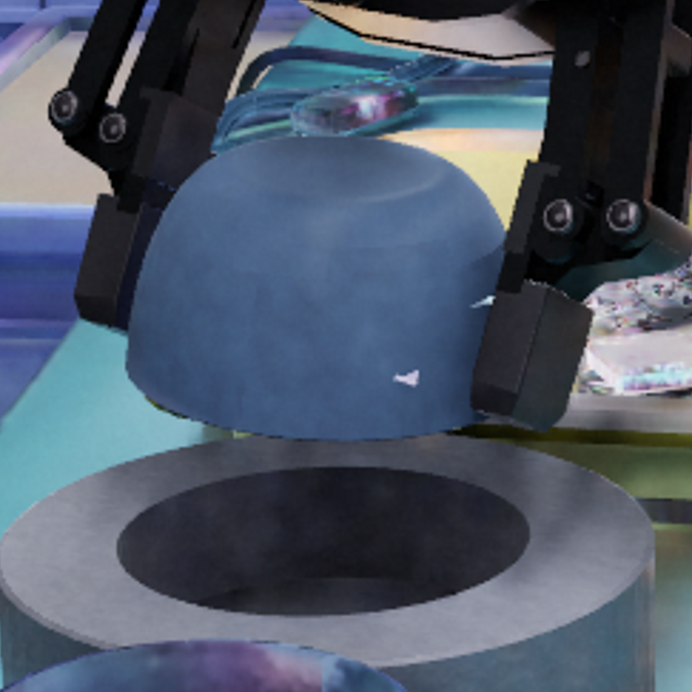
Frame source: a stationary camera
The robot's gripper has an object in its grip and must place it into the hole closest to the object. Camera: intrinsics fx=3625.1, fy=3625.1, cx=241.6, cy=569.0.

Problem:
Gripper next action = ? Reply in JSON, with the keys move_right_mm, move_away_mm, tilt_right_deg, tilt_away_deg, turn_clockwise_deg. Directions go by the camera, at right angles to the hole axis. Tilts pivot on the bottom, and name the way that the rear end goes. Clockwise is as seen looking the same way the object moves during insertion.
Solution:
{"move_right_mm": -1.8, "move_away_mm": -3.5, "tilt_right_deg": -4, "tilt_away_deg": 2, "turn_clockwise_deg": 0}

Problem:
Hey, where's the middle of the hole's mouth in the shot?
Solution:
[322, 537]

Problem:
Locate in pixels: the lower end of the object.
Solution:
[327, 369]

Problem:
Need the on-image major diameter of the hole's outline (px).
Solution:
413

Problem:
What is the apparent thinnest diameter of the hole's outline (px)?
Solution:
149

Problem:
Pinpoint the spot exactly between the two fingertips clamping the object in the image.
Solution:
[310, 369]

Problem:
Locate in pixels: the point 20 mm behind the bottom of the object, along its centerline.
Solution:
[332, 244]

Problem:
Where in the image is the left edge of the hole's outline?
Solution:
[116, 546]

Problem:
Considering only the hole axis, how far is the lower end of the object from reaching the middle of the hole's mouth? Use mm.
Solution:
26.1 mm

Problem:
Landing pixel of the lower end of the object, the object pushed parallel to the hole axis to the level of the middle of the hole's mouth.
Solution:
[334, 529]
